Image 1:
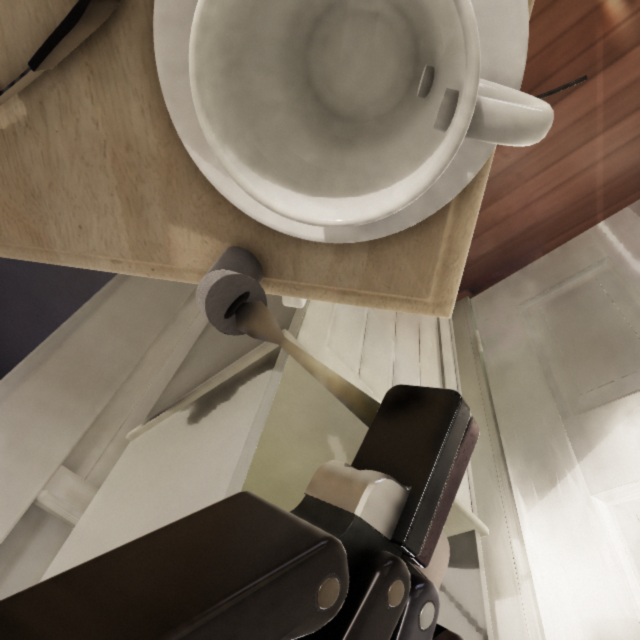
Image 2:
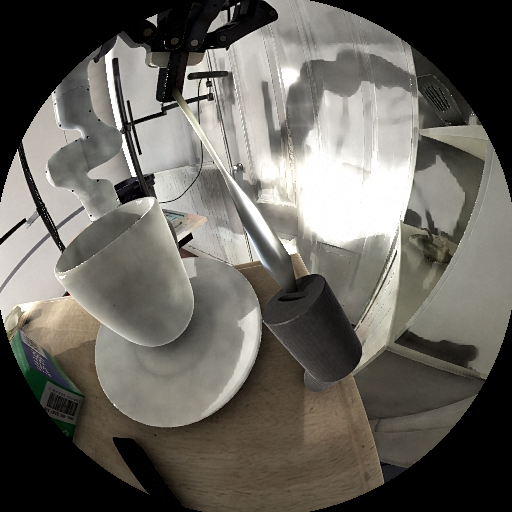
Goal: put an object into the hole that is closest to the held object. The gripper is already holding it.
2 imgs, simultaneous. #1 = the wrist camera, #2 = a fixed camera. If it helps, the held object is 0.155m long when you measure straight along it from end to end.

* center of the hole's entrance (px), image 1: (237, 305)
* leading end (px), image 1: (239, 307)
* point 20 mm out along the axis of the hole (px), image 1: (244, 309)
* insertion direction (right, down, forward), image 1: [-0.35, -0.15, 0.92]
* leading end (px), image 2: (292, 292)
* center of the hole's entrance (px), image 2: (292, 297)
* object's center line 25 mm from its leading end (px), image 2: (265, 243)
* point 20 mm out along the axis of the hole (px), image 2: (266, 261)
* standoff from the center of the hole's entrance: 1.4 mm
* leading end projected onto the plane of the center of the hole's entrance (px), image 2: (293, 294)
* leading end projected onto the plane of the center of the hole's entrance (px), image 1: (239, 307)
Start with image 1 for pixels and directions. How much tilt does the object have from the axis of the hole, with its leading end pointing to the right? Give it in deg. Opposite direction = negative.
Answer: -5
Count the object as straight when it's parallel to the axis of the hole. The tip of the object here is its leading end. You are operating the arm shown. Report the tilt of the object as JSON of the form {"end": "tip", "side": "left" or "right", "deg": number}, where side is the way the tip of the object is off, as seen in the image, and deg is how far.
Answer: {"end": "tip", "side": "left", "deg": 5}
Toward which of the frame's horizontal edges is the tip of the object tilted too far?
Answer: Toward the top edge
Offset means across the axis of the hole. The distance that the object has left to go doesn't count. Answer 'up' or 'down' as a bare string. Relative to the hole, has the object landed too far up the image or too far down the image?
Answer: down
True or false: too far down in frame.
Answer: True
